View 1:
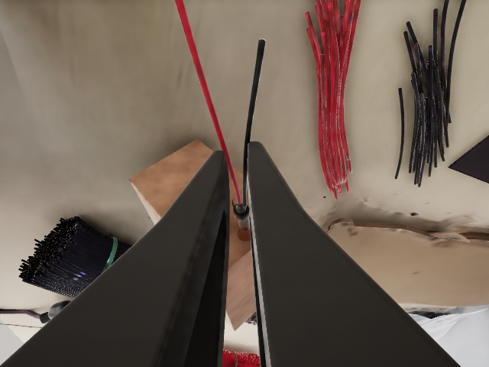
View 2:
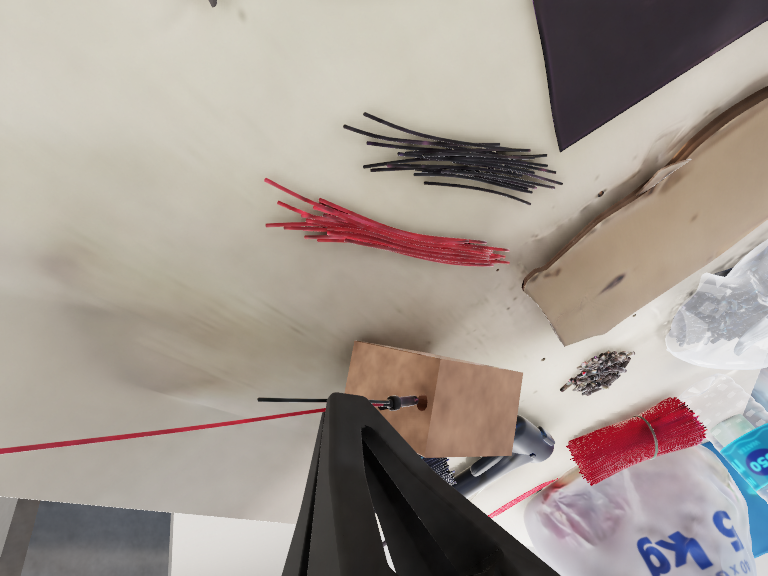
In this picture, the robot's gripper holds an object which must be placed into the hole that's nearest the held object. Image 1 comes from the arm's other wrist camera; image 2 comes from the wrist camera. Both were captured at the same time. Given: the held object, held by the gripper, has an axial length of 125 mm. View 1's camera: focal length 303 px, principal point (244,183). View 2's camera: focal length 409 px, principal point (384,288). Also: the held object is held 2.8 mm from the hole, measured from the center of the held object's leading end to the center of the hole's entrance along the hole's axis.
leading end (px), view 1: (245,227)
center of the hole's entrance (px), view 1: (246,233)
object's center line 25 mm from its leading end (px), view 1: (238,192)
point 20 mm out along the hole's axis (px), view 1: (240,199)
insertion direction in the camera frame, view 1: [0.10, 0.67, 0.74]
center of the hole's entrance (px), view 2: (422,402)
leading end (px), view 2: (416,400)
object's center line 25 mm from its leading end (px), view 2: (370,405)
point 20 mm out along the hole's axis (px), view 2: (383,399)
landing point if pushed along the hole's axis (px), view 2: (421,400)
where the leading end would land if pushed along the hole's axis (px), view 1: (246,231)

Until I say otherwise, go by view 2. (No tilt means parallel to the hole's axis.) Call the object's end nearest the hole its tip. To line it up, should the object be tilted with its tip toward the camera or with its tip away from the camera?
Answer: Tilt it 7° with its tip toward the camera.

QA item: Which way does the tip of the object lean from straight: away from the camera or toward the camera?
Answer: The tip leans 7° away from the camera.

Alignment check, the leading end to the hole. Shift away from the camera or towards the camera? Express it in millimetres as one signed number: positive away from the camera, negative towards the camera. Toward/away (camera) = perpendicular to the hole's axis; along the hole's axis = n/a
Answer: -0.6

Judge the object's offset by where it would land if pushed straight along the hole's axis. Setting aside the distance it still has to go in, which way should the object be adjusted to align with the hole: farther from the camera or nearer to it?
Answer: Nearer

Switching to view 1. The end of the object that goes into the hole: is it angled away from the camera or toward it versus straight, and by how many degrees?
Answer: Away from the camera, 10°

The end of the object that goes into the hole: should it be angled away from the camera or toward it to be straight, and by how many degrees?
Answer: Toward the camera, 10°
